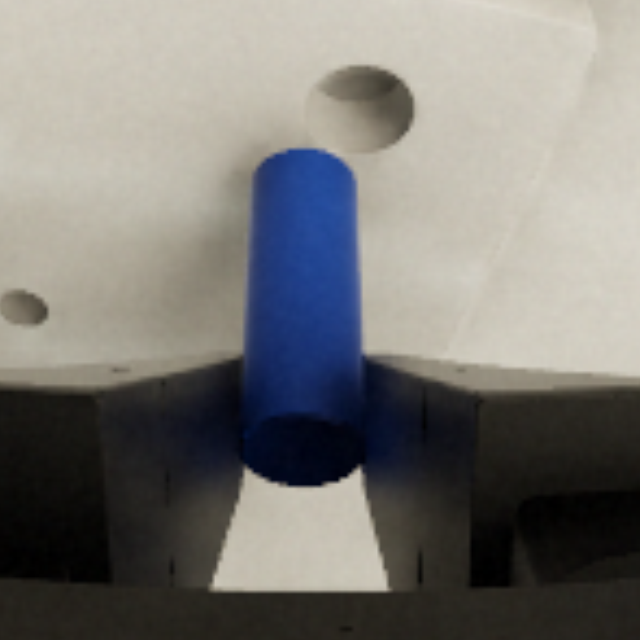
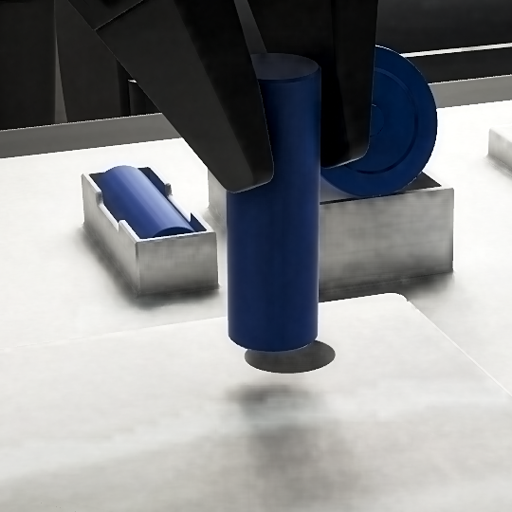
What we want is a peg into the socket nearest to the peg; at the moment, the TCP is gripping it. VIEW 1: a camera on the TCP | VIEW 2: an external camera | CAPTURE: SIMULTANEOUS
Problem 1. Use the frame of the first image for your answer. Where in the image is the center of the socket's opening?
(359, 111)
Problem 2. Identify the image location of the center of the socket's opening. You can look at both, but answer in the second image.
(289, 354)
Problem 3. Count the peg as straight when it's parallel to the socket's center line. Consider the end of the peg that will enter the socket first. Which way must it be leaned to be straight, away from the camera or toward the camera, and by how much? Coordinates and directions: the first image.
Away from the camera, 3°
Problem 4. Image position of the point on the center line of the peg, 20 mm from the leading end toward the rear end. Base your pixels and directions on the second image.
(272, 230)
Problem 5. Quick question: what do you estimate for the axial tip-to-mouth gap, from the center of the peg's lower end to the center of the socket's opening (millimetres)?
8.5
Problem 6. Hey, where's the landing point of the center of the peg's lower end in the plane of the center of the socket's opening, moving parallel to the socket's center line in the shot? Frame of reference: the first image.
(303, 150)
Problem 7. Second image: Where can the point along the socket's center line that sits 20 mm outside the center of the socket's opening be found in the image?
(287, 252)
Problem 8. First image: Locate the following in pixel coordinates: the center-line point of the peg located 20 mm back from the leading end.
(303, 283)
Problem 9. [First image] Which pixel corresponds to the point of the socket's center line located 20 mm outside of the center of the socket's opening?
(364, 197)
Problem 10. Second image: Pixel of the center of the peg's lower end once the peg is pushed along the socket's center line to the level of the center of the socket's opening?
(274, 378)
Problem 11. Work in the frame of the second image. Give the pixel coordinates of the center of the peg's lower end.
(272, 334)
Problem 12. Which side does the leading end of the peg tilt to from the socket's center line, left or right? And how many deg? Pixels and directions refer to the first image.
0°
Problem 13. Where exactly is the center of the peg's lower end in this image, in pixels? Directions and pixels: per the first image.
(303, 185)
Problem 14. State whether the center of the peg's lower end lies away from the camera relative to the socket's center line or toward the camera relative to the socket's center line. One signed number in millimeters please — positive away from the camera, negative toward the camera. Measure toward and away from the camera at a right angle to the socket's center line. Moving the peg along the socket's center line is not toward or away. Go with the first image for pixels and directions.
7.2
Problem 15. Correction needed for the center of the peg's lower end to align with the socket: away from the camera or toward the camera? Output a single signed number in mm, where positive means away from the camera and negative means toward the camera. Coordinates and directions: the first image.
-7.2
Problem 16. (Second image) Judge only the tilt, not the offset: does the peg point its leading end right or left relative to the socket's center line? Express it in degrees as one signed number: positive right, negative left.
-1
